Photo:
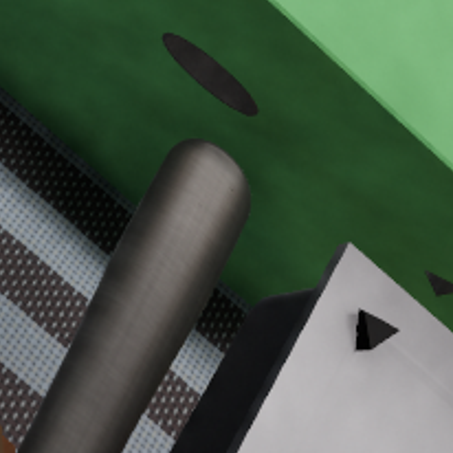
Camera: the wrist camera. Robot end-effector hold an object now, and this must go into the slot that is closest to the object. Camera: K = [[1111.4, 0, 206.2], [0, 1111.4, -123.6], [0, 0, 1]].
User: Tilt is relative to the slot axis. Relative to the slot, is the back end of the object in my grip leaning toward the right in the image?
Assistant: Yes

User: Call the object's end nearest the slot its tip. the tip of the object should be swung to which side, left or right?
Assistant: right

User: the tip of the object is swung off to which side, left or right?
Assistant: left

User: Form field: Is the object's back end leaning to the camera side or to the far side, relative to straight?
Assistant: The back end leans 10° to the camera side.

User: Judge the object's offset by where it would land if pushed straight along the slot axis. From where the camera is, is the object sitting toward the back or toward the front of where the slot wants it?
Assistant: back

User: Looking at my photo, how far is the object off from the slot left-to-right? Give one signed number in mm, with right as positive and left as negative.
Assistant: +10.7 mm
